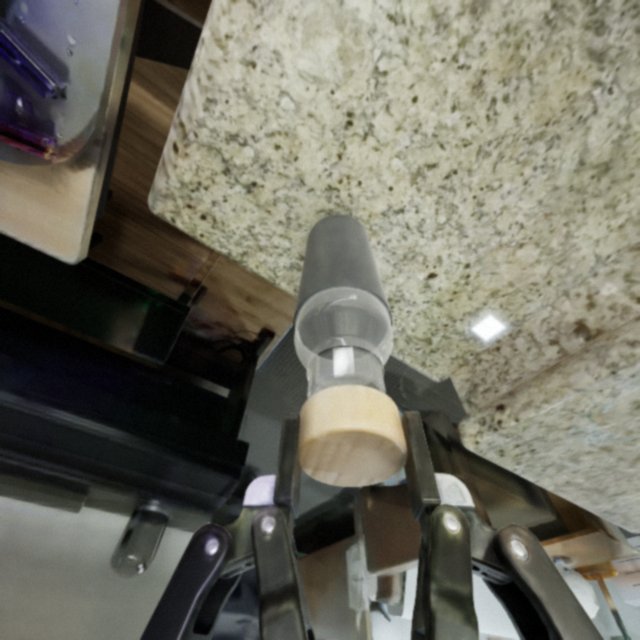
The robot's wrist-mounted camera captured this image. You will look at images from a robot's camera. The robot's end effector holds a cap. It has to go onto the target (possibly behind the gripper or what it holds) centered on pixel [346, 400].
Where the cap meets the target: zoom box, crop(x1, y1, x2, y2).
crop(260, 340, 440, 520)
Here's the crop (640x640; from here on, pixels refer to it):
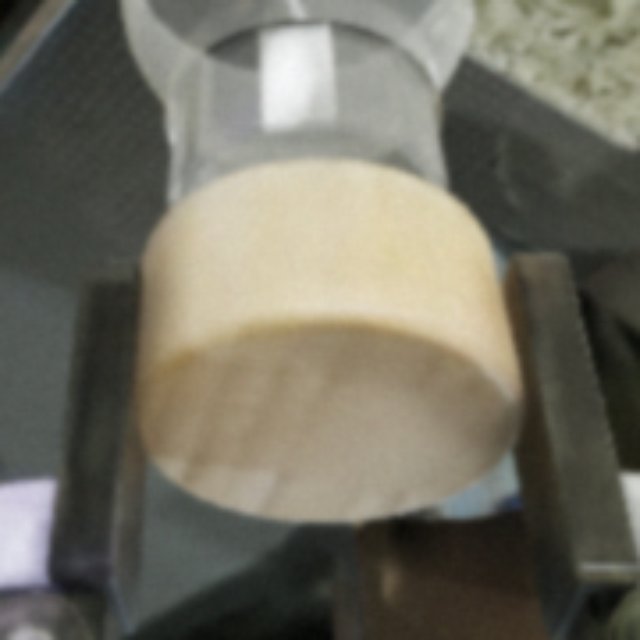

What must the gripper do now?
Move the cap 2.6 mm away from the camera. Then guide it straight on.

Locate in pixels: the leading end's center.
(315, 273)

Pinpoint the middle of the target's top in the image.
(308, 216)

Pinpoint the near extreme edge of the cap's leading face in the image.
(308, 154)

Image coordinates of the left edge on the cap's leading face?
(142, 280)

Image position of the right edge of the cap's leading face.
(491, 267)

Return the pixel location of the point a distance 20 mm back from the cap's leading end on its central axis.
(324, 409)

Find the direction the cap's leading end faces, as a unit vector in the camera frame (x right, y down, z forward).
[0.02, -0.58, 0.81]

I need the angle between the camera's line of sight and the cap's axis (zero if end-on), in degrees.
54 deg

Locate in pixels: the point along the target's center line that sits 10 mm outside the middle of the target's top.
(311, 272)

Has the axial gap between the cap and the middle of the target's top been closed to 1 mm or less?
no

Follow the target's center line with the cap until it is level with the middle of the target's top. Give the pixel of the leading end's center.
(310, 205)
